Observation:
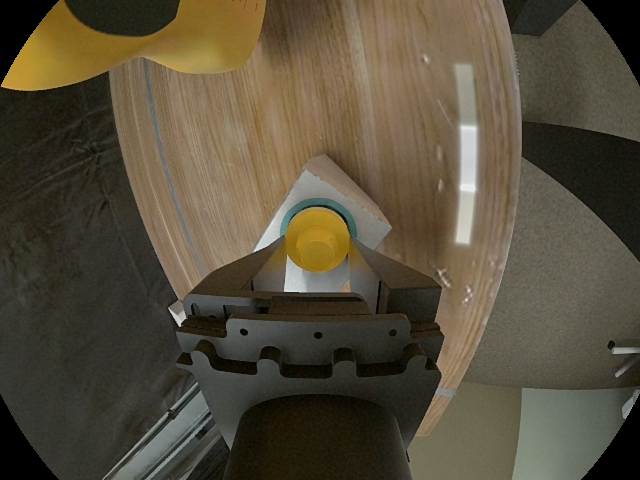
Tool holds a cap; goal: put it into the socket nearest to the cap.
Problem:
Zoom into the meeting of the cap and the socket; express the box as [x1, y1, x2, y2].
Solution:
[280, 190, 410, 320]
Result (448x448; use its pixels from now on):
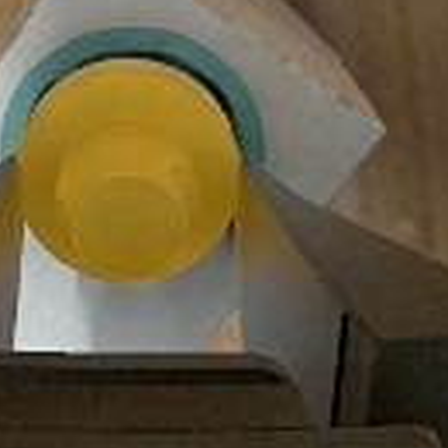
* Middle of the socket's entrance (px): (132, 155)
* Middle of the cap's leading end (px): (128, 164)
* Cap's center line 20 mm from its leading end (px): (126, 203)
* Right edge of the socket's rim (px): (242, 155)
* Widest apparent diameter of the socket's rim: 222 px
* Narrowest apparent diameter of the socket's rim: 200 px
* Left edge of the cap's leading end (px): (20, 163)
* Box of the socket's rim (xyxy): [21, 49, 242, 249]
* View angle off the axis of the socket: 25 degrees
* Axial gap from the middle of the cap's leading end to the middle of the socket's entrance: 3 mm
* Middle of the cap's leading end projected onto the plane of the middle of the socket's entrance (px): (128, 157)
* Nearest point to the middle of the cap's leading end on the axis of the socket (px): (132, 162)
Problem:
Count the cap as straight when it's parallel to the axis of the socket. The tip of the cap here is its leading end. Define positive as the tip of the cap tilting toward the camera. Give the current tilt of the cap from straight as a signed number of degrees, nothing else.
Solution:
-7
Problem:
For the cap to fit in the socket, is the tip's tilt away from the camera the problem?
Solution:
Yes
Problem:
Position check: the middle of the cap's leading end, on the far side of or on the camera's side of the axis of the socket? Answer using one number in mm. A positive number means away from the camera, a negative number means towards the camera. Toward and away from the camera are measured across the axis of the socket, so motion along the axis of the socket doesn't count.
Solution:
0
